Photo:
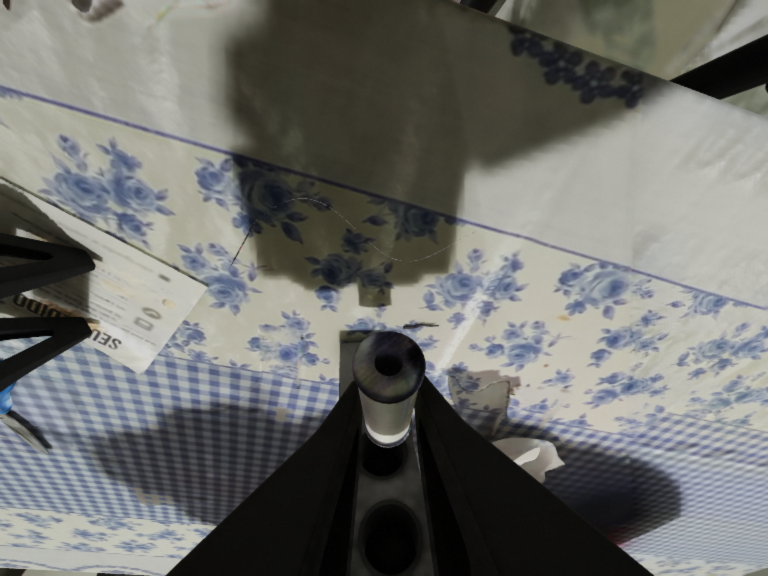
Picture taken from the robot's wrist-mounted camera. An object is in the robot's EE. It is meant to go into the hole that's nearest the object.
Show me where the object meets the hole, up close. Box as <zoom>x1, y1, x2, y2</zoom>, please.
<zoom>290, 190, 570, 470</zoom>
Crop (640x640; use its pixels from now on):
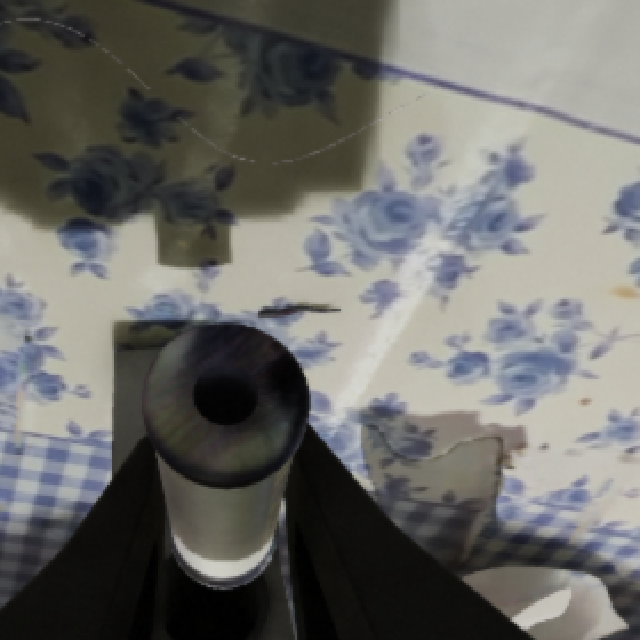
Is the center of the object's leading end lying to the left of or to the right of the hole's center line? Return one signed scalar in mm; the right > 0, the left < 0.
3.0
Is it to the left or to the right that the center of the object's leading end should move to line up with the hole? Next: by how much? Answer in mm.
left, 3.0 mm
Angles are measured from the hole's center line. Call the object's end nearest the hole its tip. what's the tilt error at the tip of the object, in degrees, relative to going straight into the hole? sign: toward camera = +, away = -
-17°
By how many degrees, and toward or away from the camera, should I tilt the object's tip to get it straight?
17 degrees, toward the camera.
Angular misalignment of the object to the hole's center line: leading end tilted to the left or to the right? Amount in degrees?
0°
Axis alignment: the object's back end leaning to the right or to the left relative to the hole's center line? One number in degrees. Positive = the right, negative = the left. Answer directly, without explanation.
0
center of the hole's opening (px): [209, 597]
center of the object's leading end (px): [223, 528]
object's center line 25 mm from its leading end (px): [223, 485]
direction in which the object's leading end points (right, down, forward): [0.00, 0.63, 0.78]
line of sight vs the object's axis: 15°
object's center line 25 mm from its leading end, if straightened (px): [222, 443]
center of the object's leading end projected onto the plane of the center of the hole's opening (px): [223, 594]
